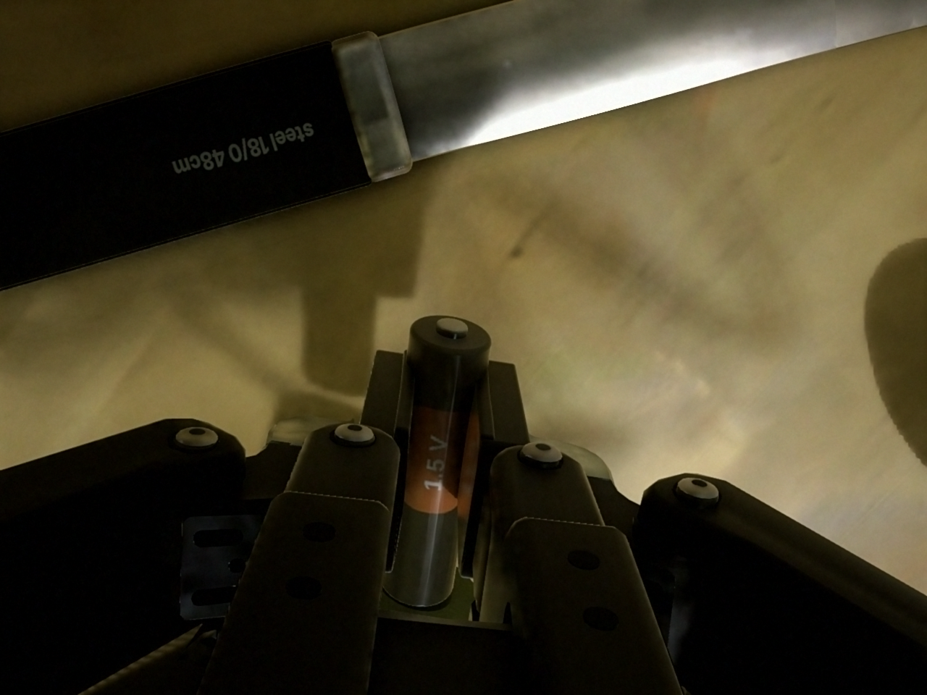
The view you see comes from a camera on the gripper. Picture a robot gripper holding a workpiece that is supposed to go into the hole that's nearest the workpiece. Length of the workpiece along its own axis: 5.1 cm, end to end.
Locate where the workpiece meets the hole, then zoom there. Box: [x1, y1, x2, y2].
[200, 245, 650, 695]
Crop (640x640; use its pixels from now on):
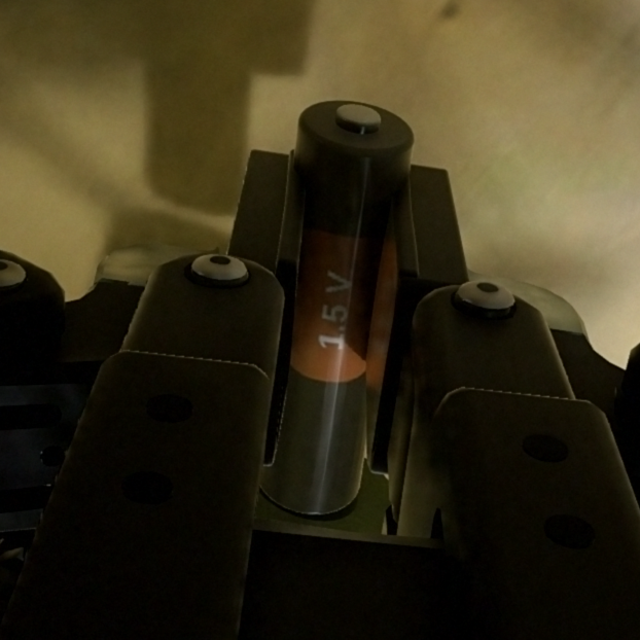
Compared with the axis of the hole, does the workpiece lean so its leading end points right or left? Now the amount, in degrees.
Right, 7°
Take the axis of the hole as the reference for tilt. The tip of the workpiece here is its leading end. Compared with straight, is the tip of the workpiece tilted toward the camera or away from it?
The tip is tilted 8° away from the camera.
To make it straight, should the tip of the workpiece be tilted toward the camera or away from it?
The tip should be tilted 8° toward the camera.
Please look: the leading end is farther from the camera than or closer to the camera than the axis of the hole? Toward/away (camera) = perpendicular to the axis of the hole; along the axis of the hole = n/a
Closer
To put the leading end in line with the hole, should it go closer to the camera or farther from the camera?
Farther
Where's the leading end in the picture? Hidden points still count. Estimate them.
(306, 482)
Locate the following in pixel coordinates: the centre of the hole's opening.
(302, 482)
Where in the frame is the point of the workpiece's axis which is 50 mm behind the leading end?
(368, 125)
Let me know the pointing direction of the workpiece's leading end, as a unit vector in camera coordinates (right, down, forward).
[-0.16, 0.90, 0.41]
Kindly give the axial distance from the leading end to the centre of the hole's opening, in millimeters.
5 mm
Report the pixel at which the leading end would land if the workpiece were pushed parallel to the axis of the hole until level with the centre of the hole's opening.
(295, 513)
